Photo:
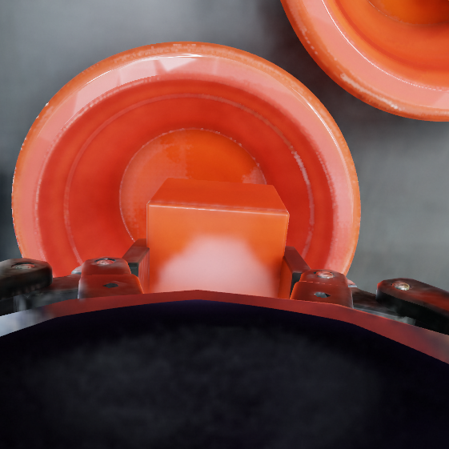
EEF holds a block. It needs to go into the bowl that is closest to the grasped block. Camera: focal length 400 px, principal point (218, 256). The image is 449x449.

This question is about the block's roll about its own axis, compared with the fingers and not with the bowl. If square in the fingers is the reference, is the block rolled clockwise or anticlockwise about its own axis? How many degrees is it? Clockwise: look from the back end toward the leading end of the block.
Clockwise, 1 deg
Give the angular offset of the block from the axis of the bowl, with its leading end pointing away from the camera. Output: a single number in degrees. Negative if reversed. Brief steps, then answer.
Leading end at (216, 233)
30 mm back along its center line: (214, 257)
If it were straight, that would be at (215, 262)
The difference has a component of 4.8 px nearer to the camera
At about 2.39 px/mm, that's 4.8 / 2.39 = 2.0 mm
Its back end leans asin(2.0 / 30) = 4° that way, so its leading end points further from the camera
=> 4
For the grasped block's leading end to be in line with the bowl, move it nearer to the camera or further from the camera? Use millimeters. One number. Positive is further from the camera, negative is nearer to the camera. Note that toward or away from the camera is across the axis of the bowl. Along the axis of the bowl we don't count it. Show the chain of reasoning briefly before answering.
Leading end at (216, 233), bowl at (186, 237)
Gap along the axis ≈ 21.9 mm
Pushed straight in, it lands at (217, 216)
Its miss has a component of 25.0 px nearer to the camera
Scale that way ≈ 1.86 px/mm
Offset = 25.0 / 1.86 = 13.4 mm
=> 13.4
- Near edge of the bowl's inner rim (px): (207, 79)
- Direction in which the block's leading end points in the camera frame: [0.02, -0.36, 0.93]
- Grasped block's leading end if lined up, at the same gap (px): (182, 255)
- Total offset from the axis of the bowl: 19.2 mm
